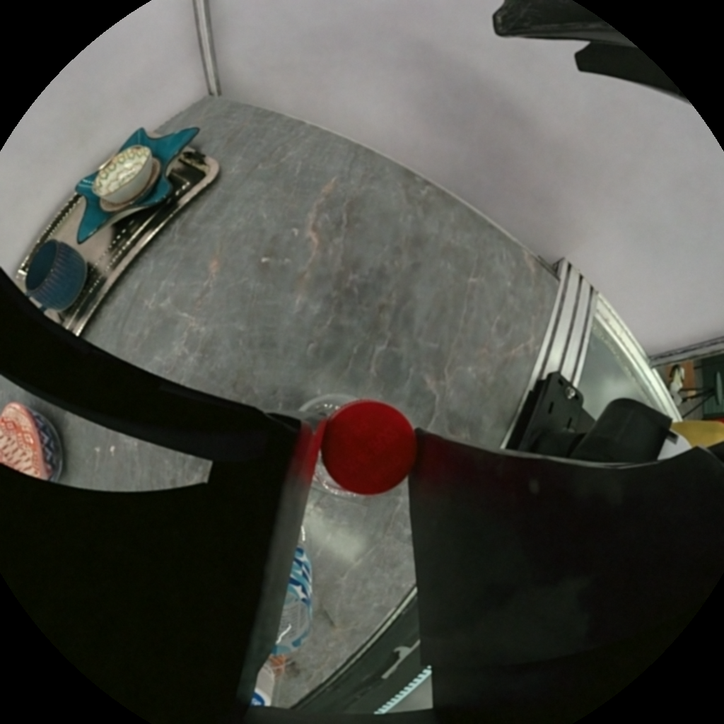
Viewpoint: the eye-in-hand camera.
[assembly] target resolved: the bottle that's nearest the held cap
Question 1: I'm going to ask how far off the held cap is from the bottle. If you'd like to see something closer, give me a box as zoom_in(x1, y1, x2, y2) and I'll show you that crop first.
zoom_in(260, 350, 480, 570)
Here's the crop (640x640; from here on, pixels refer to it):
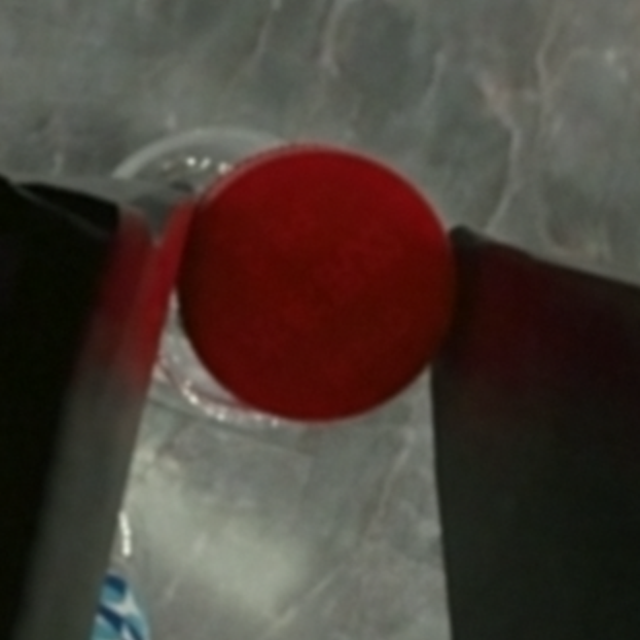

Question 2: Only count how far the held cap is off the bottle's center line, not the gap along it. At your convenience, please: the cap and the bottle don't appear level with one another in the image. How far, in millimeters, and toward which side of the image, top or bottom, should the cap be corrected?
Toward the bottom, 7.7 mm

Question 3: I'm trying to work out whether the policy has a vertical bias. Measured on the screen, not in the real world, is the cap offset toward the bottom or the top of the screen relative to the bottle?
Top

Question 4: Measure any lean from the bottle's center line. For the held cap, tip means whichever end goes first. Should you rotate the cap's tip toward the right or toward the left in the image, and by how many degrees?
Toward the left, 2.3°

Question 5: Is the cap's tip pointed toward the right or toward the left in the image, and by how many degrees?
Toward the right, 2.3°

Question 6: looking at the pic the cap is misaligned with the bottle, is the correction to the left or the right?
to the left

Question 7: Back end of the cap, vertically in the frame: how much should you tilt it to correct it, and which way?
3.2°, up

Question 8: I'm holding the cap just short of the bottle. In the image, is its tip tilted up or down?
Up

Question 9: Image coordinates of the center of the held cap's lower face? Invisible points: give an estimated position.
(307, 274)

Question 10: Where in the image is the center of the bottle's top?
(262, 331)

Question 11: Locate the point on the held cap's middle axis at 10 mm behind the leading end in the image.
(320, 290)

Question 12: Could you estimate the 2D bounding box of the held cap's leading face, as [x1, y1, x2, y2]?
[175, 144, 433, 397]

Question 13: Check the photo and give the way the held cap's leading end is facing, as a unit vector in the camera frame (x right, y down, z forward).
[-0.11, 0.12, 0.99]

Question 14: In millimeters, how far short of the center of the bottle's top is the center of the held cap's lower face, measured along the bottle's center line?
Hard to tell from nearly end-on: about 7 to 18 mm. A look from the side would settle it.

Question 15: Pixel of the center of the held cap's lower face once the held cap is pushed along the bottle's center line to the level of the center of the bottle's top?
(295, 266)
